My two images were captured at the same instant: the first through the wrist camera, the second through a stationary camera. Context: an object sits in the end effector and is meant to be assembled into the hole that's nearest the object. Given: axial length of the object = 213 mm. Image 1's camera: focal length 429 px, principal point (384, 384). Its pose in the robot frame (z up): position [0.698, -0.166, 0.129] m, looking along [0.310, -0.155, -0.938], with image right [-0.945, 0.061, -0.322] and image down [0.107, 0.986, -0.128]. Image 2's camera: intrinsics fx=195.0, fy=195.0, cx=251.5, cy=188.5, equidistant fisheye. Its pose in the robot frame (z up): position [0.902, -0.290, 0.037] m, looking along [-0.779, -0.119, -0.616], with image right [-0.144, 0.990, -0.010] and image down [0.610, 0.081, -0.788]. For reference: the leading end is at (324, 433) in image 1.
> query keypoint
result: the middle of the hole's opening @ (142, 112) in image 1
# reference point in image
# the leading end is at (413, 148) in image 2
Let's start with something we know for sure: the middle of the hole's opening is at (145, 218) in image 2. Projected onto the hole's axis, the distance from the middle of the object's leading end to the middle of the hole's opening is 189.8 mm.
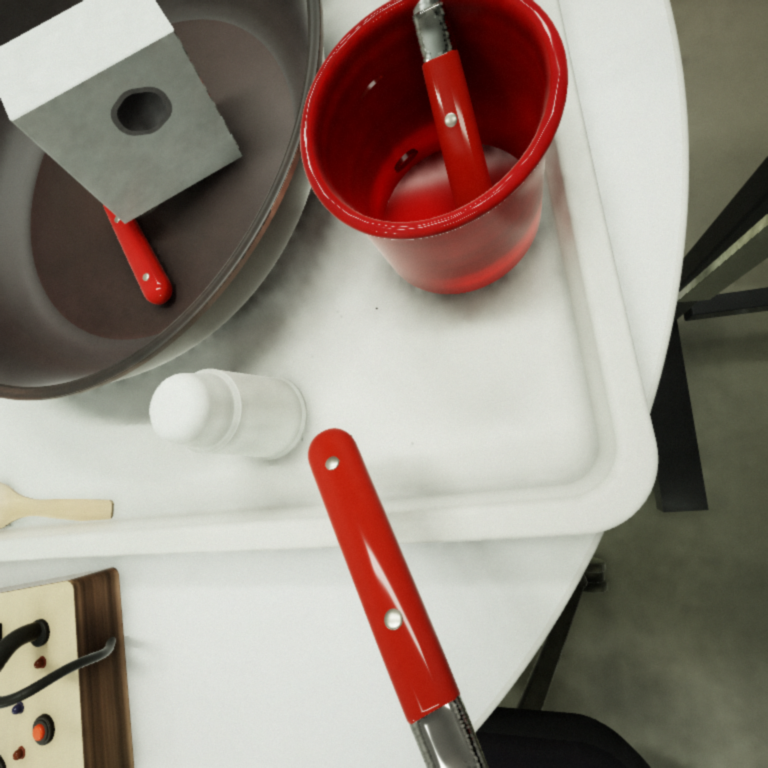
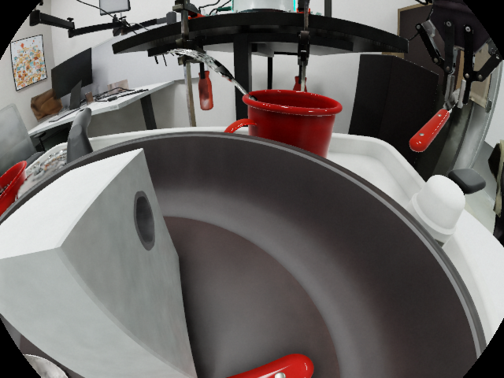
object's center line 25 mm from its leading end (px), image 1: (347, 489)
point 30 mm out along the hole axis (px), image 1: (164, 151)
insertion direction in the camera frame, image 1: [-0.51, -0.81, 0.29]
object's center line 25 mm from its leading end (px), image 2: (425, 136)
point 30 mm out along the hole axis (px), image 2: (216, 201)
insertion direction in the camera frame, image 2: [-0.93, 0.23, -0.28]
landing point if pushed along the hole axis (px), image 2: (143, 212)
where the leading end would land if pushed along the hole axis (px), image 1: (140, 106)

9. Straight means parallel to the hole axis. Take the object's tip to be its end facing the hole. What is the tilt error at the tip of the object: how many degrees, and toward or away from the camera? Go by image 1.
23° away from the camera

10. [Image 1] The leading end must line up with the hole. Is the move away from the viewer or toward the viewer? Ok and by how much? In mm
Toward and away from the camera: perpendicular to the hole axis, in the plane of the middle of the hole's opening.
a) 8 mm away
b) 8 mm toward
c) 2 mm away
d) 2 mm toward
c

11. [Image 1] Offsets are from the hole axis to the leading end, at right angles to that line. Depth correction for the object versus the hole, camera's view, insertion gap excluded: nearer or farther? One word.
farther

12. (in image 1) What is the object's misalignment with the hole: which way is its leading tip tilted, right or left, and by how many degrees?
Right, 6 degrees

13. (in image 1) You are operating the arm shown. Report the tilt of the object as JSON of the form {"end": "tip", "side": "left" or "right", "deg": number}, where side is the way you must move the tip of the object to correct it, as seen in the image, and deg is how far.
{"end": "tip", "side": "left", "deg": 6}

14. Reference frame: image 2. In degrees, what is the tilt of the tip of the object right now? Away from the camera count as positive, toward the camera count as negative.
+13°
